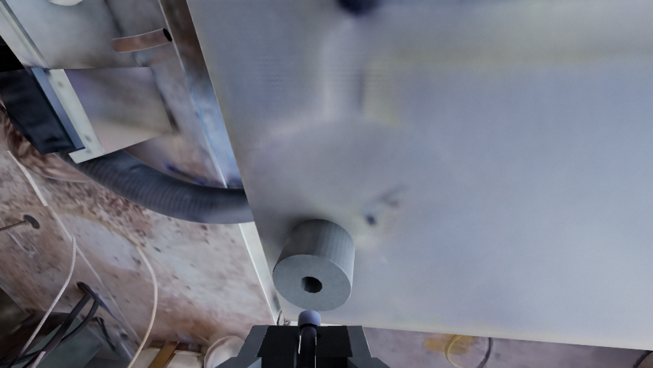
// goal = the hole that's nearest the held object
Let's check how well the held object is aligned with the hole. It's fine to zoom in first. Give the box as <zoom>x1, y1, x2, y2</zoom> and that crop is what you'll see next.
<zoom>240, 208, 400, 368</zoom>
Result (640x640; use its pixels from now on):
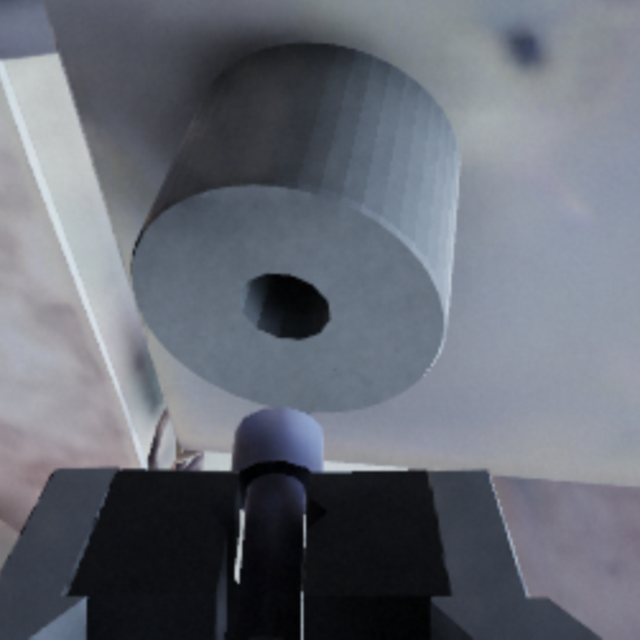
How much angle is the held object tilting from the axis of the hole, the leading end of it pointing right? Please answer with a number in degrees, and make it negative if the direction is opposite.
-9
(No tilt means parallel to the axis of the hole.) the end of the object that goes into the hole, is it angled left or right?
left
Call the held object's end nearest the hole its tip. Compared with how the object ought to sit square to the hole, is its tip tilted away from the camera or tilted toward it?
Away from the camera
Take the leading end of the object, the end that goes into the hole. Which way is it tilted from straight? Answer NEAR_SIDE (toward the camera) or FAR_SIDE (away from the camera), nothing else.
FAR_SIDE
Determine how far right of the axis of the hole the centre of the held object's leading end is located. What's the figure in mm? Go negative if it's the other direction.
2.6
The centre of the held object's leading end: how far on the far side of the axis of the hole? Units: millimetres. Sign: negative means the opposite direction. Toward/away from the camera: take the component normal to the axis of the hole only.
-2.8
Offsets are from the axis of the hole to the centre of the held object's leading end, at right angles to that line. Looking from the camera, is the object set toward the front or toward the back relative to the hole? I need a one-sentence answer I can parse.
It is set toward the front.
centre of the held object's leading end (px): (279, 437)
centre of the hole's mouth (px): (284, 307)
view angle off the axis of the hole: 52°
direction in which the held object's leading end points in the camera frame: [-0.01, -0.43, 0.90]
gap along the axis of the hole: 15.4 mm
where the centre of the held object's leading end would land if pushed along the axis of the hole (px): (312, 296)
